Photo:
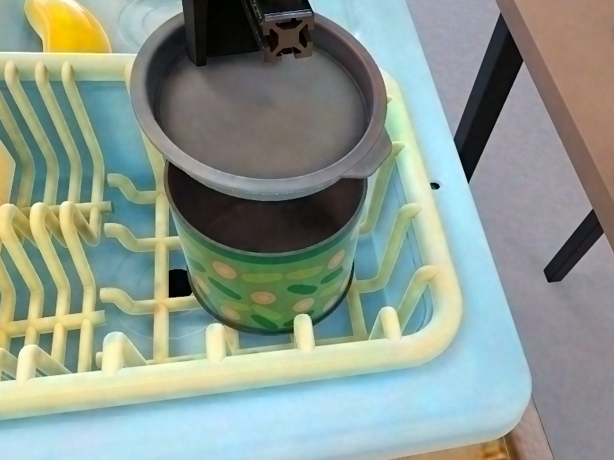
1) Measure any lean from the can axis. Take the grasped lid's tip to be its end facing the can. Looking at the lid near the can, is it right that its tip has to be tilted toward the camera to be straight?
Yes
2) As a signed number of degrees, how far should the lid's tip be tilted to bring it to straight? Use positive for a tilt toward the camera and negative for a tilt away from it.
+5°
